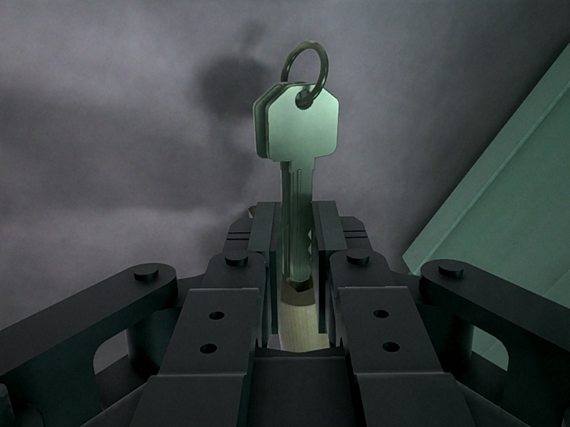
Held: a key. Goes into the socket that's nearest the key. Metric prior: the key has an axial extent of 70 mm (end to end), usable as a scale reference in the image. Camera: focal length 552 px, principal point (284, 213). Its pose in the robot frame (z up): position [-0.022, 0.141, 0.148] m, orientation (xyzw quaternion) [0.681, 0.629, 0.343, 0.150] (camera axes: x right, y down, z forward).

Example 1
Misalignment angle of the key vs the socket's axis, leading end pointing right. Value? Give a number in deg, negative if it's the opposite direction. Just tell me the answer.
-5

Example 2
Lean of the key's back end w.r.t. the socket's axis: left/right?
right

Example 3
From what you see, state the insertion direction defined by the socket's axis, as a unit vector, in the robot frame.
[0.99, 0.12, 0.00]

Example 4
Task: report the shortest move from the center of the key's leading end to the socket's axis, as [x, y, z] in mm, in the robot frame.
[-0.2, 1.7, 0.6]

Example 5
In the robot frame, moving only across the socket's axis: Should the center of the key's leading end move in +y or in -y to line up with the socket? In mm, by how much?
+y, 1.7 mm

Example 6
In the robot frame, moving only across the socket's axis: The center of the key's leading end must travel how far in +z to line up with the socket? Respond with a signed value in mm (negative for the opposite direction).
0.6

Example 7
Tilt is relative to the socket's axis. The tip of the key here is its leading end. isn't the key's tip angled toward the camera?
yes

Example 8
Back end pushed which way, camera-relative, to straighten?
Toward the camera.

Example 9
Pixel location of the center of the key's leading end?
(295, 277)

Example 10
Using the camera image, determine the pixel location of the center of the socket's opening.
(302, 281)

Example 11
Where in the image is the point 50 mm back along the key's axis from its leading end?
(295, 120)

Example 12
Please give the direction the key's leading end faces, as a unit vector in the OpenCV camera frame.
[0.01, 0.89, 0.45]

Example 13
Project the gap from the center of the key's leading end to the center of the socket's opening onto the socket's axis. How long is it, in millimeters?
2.1 mm

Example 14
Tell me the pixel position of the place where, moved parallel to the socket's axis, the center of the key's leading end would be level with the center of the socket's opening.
(296, 282)

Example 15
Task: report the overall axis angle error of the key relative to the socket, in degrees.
16°
